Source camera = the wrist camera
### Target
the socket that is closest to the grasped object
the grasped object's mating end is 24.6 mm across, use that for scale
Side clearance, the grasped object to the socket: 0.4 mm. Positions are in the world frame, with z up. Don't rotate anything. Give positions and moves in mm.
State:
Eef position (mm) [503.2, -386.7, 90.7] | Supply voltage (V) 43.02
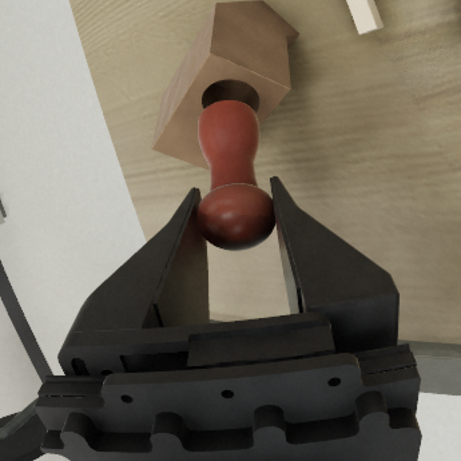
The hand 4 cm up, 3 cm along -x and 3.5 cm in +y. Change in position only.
[-30.0, 35.0, 40.0]
